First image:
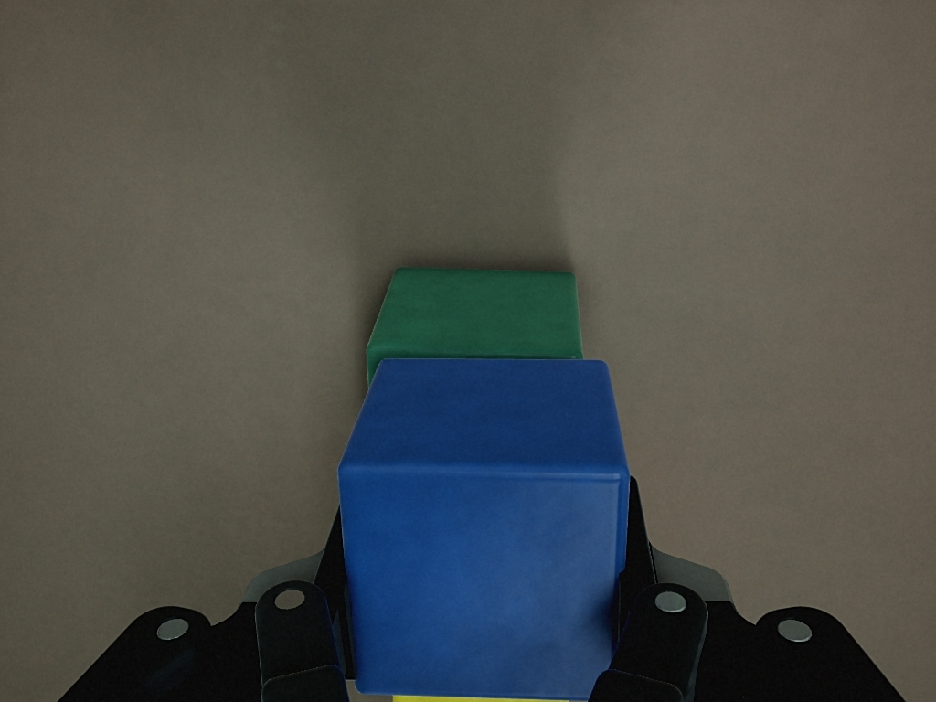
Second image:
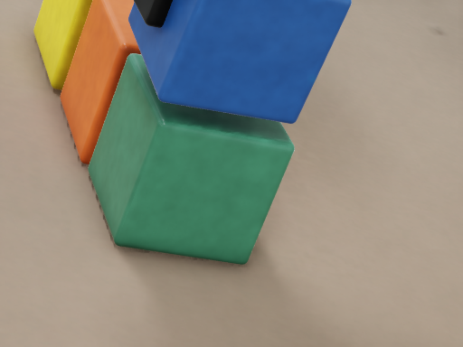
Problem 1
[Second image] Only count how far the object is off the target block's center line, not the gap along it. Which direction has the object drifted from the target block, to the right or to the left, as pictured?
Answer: It has drifted to the left.
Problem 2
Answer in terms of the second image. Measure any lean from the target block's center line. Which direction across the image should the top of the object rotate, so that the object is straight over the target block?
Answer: Left
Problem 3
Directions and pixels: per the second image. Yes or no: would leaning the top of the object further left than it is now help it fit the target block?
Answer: yes
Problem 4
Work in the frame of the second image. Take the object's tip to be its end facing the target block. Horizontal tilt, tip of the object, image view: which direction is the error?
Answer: Left
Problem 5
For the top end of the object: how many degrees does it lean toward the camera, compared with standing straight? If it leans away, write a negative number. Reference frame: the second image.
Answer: +5°
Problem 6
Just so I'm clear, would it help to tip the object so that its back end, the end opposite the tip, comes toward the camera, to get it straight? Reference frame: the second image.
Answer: No
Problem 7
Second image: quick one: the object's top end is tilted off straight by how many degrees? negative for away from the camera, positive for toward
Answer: +5°
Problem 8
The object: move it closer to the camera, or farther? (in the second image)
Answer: Farther
